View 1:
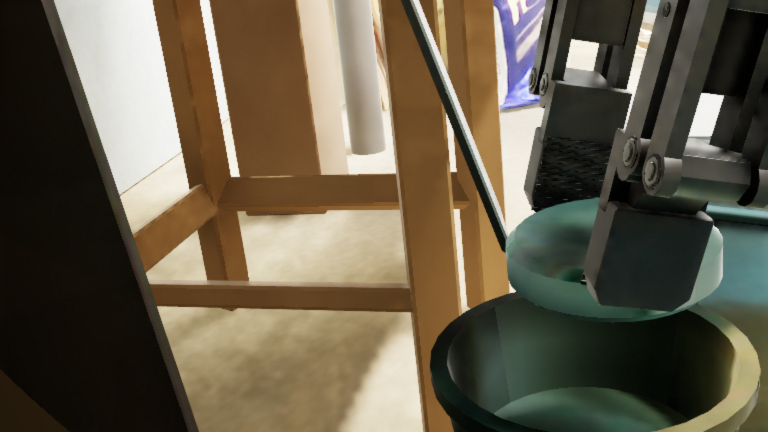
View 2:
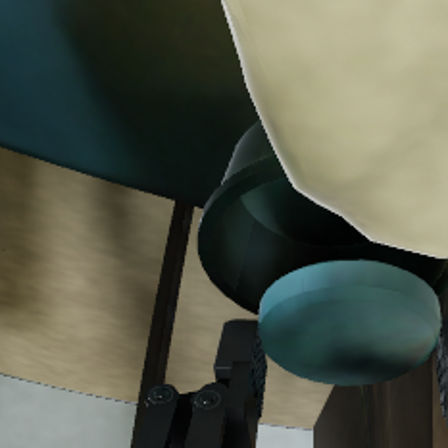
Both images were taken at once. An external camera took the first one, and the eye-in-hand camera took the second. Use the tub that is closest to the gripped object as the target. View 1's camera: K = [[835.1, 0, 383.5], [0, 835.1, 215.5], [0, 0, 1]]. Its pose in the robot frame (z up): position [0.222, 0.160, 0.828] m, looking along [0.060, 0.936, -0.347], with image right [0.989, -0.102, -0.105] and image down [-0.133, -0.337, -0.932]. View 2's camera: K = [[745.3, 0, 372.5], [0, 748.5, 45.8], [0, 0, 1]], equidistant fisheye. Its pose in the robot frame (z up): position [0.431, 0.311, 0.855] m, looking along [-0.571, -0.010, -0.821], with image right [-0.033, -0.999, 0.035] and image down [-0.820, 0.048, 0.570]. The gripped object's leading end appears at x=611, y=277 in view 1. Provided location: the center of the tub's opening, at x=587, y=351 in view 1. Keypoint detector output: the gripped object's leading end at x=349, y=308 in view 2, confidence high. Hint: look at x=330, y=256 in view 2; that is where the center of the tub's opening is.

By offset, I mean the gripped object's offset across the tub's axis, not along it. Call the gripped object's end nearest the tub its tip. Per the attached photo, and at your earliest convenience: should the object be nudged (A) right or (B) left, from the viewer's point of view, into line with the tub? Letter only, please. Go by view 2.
B
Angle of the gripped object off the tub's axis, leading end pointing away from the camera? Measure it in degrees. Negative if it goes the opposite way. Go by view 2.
-1
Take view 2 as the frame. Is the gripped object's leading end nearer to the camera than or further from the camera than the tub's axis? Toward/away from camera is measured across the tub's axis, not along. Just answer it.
Nearer
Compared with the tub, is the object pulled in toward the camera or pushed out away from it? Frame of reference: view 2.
Pulled in
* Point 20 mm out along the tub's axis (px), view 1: x=585, y=272
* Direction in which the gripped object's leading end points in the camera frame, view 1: [0.12, 0.93, 0.34]
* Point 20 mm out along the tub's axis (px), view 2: x=330, y=317
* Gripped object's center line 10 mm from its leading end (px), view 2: x=350, y=342
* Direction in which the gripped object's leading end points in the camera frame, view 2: [-0.03, -0.58, 0.81]
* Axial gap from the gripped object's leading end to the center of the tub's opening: 20 mm
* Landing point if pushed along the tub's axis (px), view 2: x=348, y=245
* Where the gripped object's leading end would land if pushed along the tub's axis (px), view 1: x=612, y=360
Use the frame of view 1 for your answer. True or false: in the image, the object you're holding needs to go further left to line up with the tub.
True
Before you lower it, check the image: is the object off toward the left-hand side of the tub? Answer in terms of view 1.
No
